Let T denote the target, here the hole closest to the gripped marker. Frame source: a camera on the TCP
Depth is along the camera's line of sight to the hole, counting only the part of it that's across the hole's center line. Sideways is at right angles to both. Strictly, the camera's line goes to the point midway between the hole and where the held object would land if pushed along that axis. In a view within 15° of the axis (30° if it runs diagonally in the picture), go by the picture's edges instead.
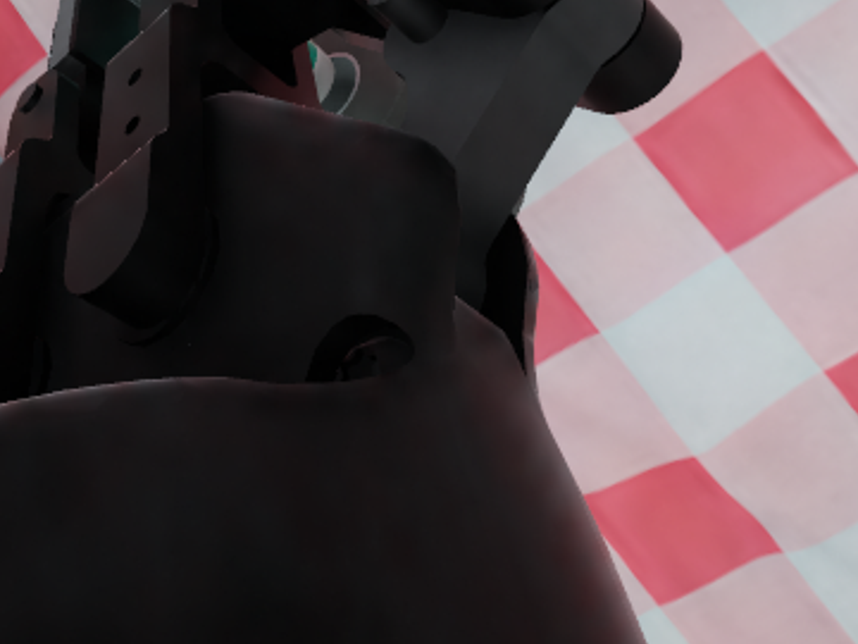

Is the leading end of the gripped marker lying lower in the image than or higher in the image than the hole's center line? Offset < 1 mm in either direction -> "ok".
lower
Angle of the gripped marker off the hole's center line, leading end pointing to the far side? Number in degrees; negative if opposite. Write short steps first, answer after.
If it were straight, the gripped marker would be seen about 54° from end-on
It's seen about 58° from end-on
Its back end leans 58 - 54 = 4° to the far side, so its leading end points to the near side
=> -4
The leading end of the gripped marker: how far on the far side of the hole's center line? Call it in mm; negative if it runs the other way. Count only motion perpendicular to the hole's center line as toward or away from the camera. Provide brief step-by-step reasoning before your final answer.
Leading end at (310, 89), hole at (323, 90)
Gap along the axis ≈ 1.6 mm
Pushed straight in, it lands at (315, 93)
Its miss has a component of 5.1 px to the far side
Scale that way ≈ 2.78 px/mm
Offset = 5.1 / 2.78 = 1.8 mm
=> +1.8
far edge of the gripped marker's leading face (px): (296, 77)
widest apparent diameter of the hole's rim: 81 px
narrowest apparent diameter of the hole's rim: 48 px
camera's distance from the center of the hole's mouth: 20.4 cm
